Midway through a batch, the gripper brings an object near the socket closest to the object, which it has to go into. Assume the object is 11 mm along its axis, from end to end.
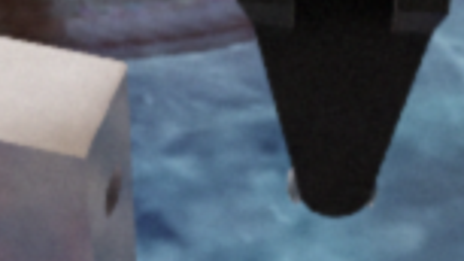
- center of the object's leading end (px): [288, 174]
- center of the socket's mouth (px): [114, 189]
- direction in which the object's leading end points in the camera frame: [-0.97, -0.23, 0.02]
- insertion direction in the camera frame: [-0.98, -0.20, 0.03]
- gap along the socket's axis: 22 mm
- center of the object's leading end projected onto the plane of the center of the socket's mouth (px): [109, 136]
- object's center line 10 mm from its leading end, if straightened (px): [370, 191]
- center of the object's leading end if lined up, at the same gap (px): [283, 225]
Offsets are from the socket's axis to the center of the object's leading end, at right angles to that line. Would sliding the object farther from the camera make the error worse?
No
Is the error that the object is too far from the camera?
No
